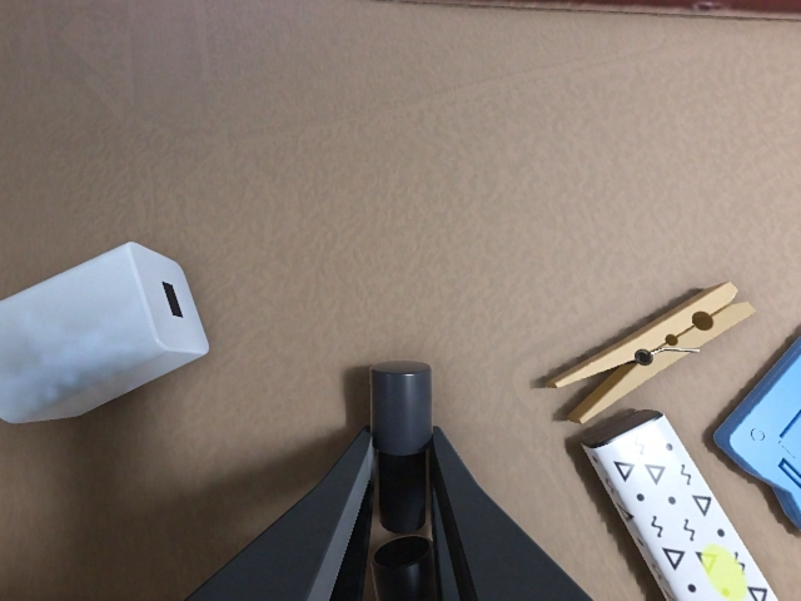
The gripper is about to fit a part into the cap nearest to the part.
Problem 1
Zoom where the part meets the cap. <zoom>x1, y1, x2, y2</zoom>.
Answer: <zoom>300, 330, 570, 600</zoom>
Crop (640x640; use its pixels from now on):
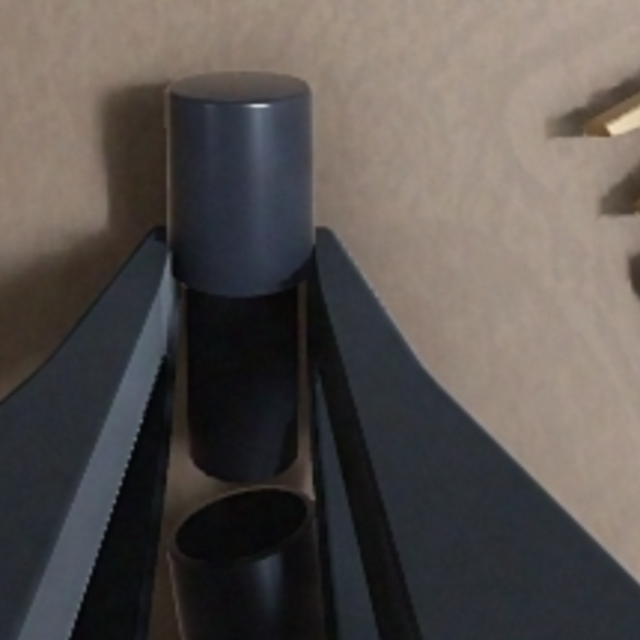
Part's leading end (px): (243, 444)
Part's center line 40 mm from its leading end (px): (239, 114)
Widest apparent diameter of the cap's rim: 136 px
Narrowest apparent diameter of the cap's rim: 64 px
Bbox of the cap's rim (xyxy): [175, 489, 307, 561]
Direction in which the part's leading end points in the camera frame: [0.01, 1.00, 0.02]
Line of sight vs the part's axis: 56°
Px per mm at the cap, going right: 8.8
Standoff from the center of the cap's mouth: 6.9 mm
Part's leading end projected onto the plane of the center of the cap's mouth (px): (255, 508)
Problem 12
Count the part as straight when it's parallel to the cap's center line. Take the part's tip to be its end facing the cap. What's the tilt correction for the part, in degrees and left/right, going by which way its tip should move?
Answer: 9° right
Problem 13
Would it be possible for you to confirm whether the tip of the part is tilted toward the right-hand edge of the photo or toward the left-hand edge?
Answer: It is tilted toward the left-hand edge.
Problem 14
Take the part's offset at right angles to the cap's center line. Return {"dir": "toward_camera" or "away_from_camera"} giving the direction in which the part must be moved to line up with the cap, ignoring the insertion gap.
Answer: {"dir": "toward_camera"}
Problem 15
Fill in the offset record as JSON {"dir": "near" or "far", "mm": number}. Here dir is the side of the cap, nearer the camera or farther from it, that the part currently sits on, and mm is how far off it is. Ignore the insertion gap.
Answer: {"dir": "far", "mm": 2.6}
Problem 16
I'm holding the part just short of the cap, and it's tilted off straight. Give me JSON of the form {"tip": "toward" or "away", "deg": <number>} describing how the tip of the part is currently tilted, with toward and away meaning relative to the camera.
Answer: {"tip": "away", "deg": 15}
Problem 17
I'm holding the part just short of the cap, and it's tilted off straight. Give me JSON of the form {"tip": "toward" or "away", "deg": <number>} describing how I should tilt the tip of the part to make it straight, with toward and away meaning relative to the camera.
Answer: {"tip": "toward", "deg": 15}
